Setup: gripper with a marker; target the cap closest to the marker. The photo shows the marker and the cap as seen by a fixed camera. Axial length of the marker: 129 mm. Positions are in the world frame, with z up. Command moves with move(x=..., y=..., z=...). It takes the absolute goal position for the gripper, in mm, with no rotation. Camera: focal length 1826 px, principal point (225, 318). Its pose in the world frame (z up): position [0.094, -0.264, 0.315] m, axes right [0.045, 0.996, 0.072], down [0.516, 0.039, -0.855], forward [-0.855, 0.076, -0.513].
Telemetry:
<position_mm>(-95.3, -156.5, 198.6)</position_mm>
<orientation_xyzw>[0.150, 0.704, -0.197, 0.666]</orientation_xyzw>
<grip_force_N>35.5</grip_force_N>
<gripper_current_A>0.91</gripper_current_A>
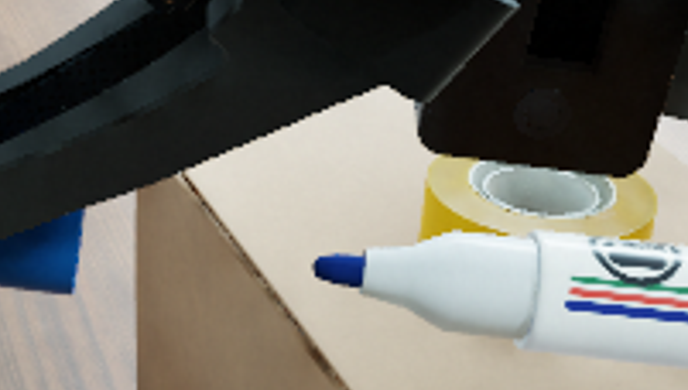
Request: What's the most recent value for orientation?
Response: [0.150, 0.704, -0.197, 0.666]
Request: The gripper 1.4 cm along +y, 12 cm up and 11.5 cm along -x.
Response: move(x=-210.3, y=-142.5, z=318.6)
